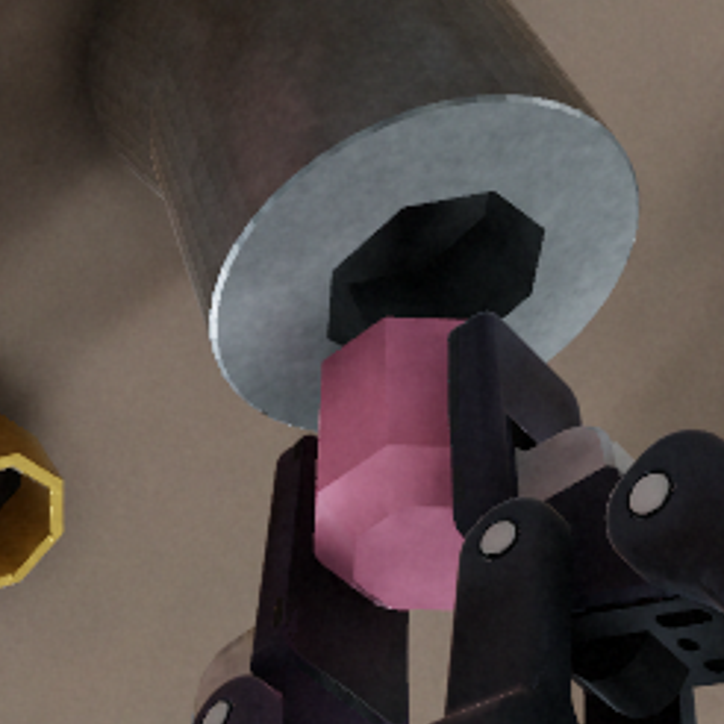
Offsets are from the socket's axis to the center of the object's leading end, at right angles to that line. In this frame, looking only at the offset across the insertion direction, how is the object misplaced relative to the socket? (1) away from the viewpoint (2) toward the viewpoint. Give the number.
1
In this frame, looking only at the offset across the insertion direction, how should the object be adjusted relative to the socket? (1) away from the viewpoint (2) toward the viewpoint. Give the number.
2
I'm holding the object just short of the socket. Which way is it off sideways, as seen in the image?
Left.
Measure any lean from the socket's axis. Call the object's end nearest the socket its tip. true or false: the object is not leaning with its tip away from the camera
false
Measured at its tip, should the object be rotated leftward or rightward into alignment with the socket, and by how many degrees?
Leftward, 14°
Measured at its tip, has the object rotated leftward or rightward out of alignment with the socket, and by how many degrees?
Rightward, 14°
